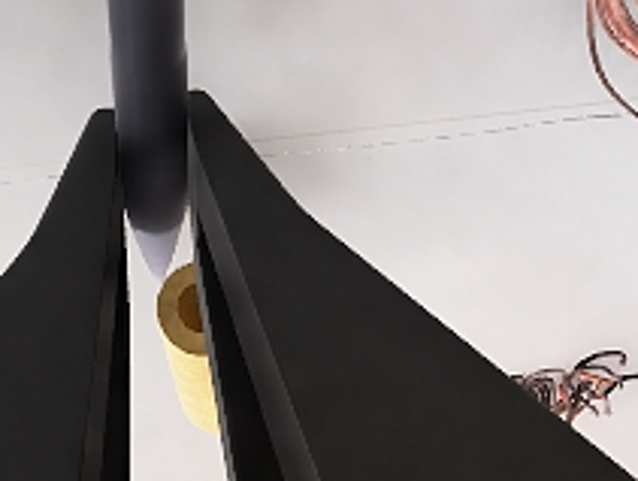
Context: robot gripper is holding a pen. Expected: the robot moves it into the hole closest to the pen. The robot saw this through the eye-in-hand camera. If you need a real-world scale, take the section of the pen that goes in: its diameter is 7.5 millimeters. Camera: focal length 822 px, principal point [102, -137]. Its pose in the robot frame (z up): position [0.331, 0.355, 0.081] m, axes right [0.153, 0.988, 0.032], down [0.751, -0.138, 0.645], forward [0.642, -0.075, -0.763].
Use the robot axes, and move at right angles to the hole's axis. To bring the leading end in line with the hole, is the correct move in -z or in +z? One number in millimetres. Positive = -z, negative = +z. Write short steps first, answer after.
Move right ≈ 5.9 mm, along [0.00, 0.99, -0.12]
Move away from the camera ≈ 0.8 mm, along [0.00, -0.12, -0.99]
z: 5.9 × -0.12 + 0.8 × -0.99 = -1.5 mm
Answer: 1.5
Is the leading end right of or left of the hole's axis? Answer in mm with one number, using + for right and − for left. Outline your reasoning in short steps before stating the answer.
Leading end at [159, 282], hole at [201, 306]
Gap along the axis ≈ 14.8 mm
Pushed straight in, it lands at [168, 319]
Its miss has a component of 34.3 px left
Scale that way ≈ 5.83 px/mm
Offset = 34.3 / 5.83 = 5.9 mm
Answer: -5.9
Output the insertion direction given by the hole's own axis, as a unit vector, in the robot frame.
[1.00, 0.00, 0.00]
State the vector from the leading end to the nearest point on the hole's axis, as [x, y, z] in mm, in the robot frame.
[0.0, 5.7, -1.5]
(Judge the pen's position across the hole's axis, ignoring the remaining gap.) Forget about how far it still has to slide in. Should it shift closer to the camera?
No
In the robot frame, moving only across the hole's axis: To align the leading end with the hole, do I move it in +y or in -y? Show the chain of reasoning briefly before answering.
Move right ≈ 5.9 mm, along [0.00, 0.99, -0.12]
Move away from the camera ≈ 0.8 mm, along [0.00, -0.12, -0.99]
y: 5.9 × 0.99 + 0.8 × -0.12 = 5.7 mm
Answer: +y
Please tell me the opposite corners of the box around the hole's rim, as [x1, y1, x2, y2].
[176, 281, 225, 333]
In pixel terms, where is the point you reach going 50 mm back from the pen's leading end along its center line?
[153, 99]
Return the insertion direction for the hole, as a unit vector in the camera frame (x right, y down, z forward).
[0.15, 0.75, 0.64]
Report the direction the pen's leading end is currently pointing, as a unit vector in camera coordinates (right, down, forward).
[0.06, 0.77, 0.64]
